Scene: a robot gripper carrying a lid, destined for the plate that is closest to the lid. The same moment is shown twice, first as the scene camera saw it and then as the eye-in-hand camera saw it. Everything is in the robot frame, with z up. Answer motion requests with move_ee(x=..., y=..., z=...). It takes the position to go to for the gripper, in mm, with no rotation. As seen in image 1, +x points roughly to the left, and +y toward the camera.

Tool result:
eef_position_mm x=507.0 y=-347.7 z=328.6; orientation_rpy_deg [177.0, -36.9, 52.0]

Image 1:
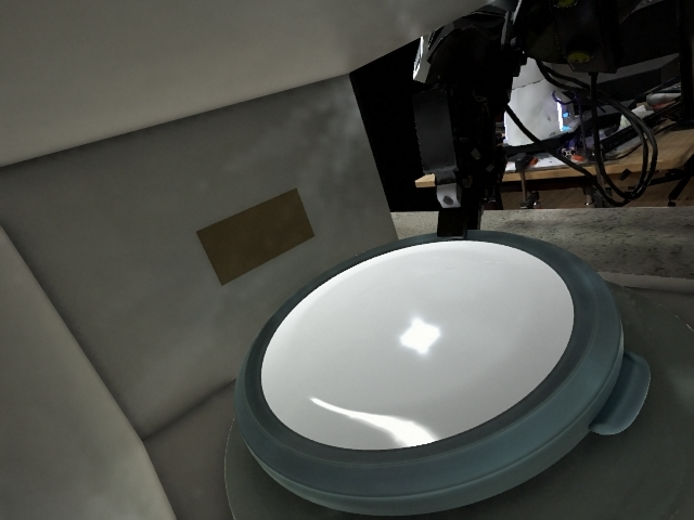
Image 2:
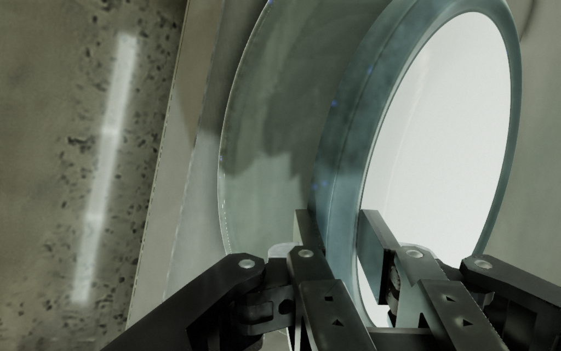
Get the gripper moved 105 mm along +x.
move_ee(x=612.0, y=-347.7, z=328.6)
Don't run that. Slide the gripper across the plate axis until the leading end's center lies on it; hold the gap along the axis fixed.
move_ee(x=500.0, y=-341.1, z=328.6)
